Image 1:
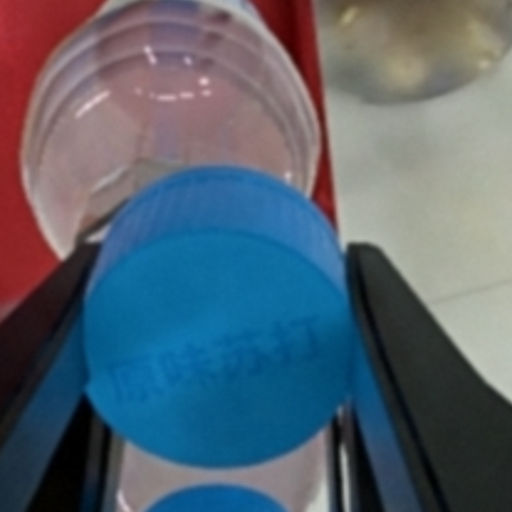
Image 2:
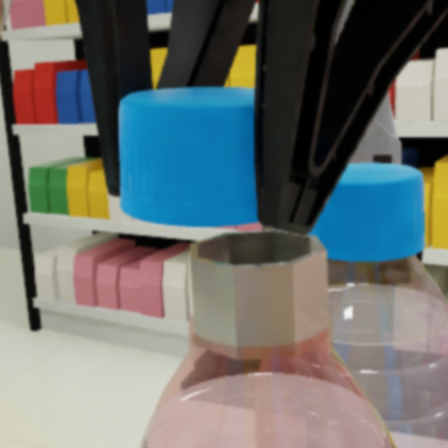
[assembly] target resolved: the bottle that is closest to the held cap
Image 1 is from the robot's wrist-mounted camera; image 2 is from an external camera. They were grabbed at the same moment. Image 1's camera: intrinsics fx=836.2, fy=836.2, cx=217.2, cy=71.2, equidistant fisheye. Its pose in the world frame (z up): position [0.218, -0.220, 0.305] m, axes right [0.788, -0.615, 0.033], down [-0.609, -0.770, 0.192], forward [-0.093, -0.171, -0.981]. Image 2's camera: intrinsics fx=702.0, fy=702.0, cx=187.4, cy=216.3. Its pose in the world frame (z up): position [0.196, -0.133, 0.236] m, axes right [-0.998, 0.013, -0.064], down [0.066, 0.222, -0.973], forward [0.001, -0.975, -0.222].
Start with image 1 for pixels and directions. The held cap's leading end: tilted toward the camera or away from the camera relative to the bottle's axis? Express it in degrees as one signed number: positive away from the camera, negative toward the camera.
1
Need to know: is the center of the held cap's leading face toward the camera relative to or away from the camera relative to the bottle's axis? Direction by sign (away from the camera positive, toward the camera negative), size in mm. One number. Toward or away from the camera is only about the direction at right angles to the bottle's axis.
-3.5
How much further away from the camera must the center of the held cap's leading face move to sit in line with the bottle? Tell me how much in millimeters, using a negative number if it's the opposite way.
3.5
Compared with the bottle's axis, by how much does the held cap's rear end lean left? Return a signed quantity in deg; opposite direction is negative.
4
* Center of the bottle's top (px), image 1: [159, 280]
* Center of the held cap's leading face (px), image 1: [220, 284]
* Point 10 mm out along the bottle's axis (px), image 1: [156, 314]
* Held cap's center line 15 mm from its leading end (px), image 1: [216, 341]
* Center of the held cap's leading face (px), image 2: [206, 202]
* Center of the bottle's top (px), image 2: [255, 246]
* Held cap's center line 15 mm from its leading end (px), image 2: [205, 120]
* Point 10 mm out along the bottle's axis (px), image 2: [253, 192]
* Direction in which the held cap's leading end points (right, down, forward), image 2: [0.02, 0.96, 0.27]
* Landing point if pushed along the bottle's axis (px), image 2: [209, 246]
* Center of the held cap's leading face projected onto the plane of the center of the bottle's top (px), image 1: [218, 257]
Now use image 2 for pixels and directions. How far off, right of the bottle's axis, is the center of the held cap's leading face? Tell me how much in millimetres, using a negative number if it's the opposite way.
-8.5
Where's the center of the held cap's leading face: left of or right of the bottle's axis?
Left
